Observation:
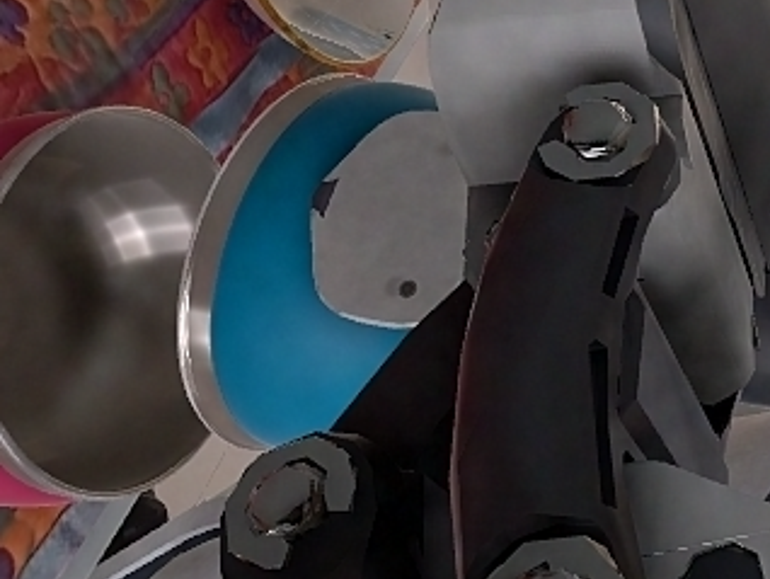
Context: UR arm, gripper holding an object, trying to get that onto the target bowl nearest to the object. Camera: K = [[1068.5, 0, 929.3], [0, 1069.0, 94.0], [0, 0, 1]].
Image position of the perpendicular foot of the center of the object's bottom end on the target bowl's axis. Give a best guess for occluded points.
(299, 281)

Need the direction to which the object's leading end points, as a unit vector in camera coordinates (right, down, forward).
[-0.99, -0.14, 0.05]

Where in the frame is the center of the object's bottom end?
(316, 256)

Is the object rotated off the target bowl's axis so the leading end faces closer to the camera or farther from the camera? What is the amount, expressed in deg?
Farther, 3 degrees

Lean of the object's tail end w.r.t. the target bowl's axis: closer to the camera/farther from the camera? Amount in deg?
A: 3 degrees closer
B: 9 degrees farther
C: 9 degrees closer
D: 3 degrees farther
A

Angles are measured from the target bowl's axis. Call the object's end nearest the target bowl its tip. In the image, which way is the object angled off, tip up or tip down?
Tip up

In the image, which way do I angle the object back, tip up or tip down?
Tip down

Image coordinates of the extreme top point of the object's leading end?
(353, 73)

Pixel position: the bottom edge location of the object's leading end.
(279, 444)

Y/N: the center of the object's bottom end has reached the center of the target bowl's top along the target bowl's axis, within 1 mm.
No

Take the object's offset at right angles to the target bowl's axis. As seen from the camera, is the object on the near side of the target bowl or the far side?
far

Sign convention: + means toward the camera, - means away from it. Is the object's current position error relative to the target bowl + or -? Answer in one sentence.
The error is -.

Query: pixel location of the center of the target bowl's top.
(138, 296)

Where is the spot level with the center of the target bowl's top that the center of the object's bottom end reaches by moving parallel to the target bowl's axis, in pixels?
(161, 270)

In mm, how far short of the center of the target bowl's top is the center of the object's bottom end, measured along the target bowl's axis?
50.4 mm
